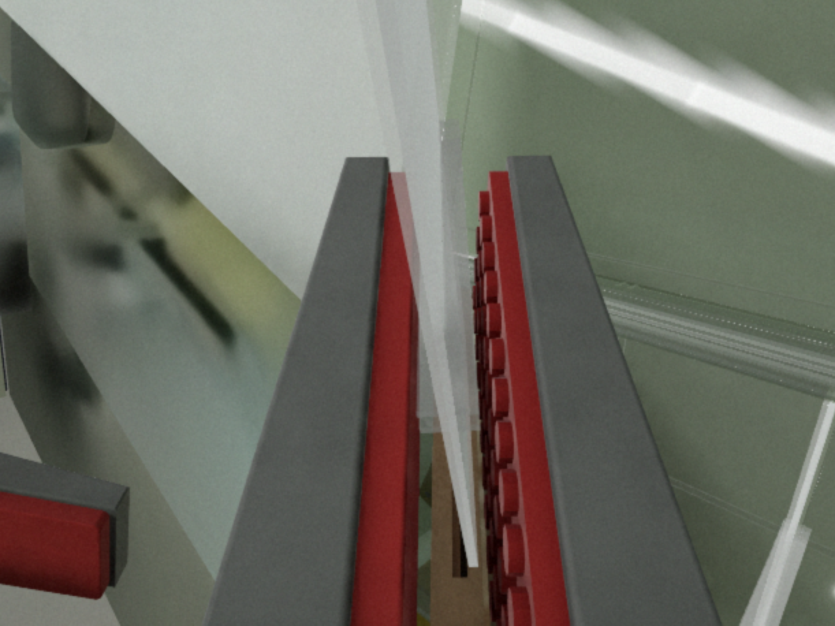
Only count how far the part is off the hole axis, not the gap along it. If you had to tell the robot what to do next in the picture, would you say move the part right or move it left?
I'd say move it left.

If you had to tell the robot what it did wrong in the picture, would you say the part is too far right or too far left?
I'd say it's too far right.

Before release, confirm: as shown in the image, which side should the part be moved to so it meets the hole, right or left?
Left

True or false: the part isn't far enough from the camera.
True

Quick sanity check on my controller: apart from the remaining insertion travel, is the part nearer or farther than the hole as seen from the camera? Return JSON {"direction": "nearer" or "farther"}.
{"direction": "nearer"}

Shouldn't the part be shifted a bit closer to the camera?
No
